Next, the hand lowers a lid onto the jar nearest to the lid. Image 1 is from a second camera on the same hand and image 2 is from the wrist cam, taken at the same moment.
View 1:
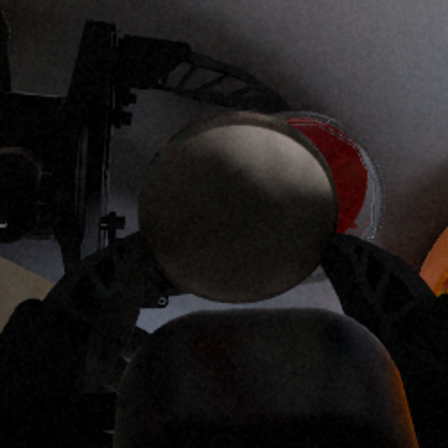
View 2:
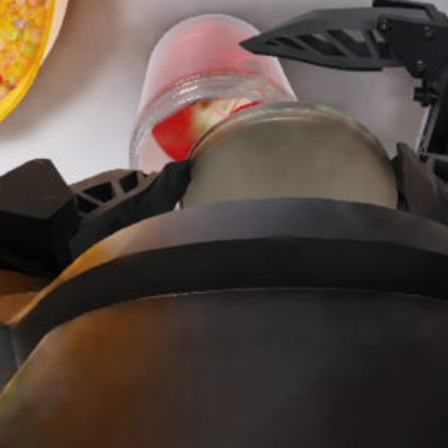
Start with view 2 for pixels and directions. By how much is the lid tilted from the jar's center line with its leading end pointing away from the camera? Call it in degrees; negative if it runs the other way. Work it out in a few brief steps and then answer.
Leading end at [287, 199]
10 mm back along its center line: [287, 214]
If it were straight, that would be at [293, 217]
The difference has a component of 3.2 px nearer to the camera
At about 1.71 px/mm, that's 3.2 / 1.71 = 1.9 mm
Its tail end leans asin(1.9 / 10) = 11° that way, so its leading end points further from the camera
Answer: 11

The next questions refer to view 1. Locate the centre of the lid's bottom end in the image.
[239, 208]

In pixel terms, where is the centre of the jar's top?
[294, 202]

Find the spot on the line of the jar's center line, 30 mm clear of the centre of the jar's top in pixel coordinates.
[290, 218]

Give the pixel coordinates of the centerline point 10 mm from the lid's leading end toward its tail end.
[239, 218]

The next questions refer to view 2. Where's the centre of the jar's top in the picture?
[225, 175]

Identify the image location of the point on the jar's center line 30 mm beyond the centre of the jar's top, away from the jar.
[233, 226]

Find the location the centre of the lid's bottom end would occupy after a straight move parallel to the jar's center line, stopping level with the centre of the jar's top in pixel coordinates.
[278, 169]

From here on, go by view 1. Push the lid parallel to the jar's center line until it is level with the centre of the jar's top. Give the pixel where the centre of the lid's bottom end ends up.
[246, 199]
